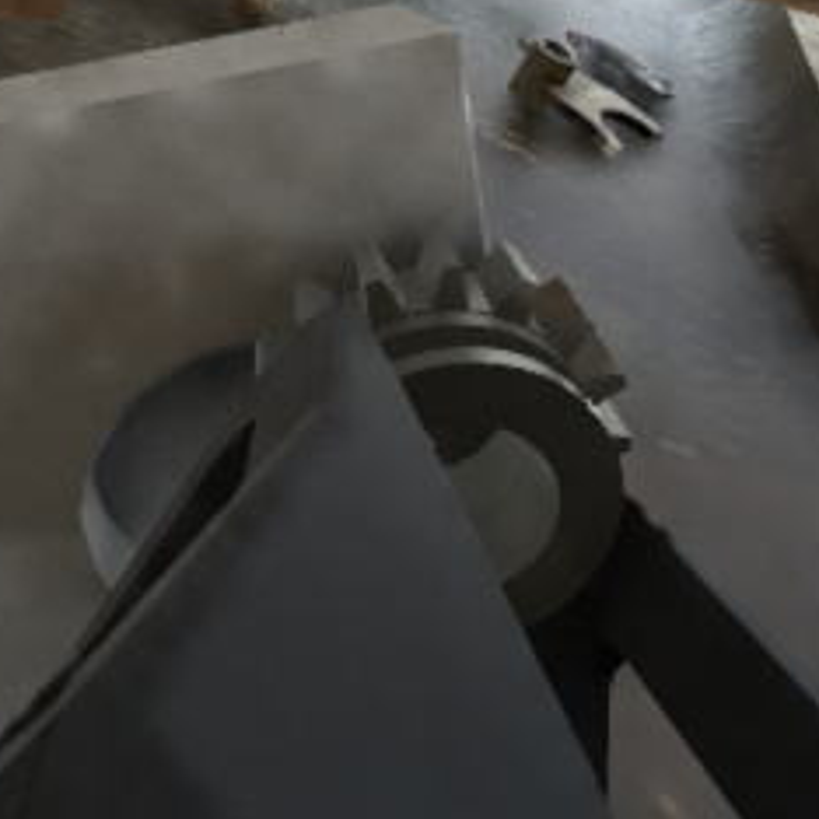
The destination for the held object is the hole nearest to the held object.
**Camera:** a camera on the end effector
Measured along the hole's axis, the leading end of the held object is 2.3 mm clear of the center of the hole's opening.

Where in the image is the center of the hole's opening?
(266, 503)
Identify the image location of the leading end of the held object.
(426, 399)
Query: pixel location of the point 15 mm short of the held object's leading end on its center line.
(448, 472)
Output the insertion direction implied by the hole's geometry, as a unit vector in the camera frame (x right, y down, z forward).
[-0.20, -0.36, 0.91]
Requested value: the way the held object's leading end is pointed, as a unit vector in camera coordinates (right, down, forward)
[-0.12, -0.39, 0.91]
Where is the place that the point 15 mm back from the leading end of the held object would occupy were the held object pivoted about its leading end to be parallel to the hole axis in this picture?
(462, 466)
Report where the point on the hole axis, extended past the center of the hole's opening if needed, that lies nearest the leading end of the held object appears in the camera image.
(268, 514)
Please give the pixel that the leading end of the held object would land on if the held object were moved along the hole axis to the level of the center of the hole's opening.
(421, 391)
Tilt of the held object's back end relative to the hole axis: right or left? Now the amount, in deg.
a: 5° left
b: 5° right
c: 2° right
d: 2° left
a
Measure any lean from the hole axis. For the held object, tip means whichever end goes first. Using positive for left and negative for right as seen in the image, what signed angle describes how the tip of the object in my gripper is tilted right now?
-5°
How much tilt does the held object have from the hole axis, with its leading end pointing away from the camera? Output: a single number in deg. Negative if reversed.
0
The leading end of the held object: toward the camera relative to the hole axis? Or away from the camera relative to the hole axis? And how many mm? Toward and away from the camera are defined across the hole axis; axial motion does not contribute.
Toward, 7 mm
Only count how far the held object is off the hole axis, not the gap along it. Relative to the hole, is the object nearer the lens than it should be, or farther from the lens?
Nearer
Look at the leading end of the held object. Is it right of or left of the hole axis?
Right
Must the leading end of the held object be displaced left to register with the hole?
Yes
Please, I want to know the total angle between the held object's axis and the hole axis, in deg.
5°
